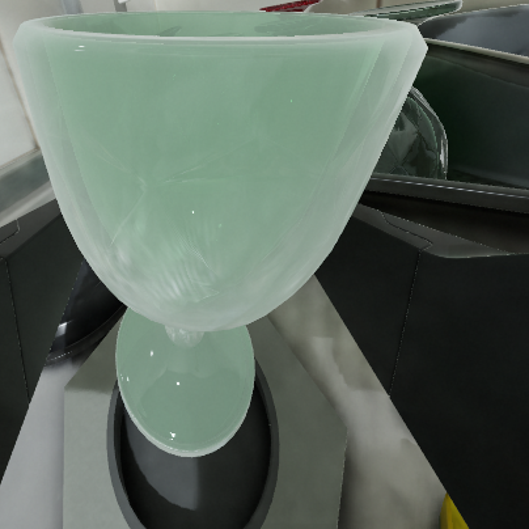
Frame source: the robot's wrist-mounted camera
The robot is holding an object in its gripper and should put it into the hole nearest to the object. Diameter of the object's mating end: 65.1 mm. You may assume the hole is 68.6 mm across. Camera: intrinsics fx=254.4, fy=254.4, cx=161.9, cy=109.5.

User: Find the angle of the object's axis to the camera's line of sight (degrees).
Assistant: 23
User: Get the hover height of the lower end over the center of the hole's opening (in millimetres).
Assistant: 12.9
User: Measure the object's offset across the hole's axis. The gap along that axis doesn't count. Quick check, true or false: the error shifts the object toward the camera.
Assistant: False
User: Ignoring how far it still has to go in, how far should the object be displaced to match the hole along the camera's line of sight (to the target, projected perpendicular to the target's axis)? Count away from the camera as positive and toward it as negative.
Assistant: -13.8 mm
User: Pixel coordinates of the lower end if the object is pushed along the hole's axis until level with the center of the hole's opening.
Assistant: [187, 363]
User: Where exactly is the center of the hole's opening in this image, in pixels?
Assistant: [188, 404]
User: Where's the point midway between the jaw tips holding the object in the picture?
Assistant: [181, 193]
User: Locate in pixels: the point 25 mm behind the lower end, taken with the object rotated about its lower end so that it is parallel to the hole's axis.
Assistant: [175, 312]
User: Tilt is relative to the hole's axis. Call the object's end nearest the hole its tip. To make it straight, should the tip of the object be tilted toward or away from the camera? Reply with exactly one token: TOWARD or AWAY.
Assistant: TOWARD
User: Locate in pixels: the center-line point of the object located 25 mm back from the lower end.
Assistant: [185, 317]
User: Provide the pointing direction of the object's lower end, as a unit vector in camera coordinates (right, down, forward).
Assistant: [0.01, 0.92, 0.40]
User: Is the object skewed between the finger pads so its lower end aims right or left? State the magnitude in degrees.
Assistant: 0°
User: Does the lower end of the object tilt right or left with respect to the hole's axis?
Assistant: Left
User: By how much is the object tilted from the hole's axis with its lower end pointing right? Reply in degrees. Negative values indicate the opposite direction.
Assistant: -8
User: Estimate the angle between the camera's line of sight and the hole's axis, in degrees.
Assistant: 23
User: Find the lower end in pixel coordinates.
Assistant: [183, 347]
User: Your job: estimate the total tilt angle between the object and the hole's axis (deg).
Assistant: 11
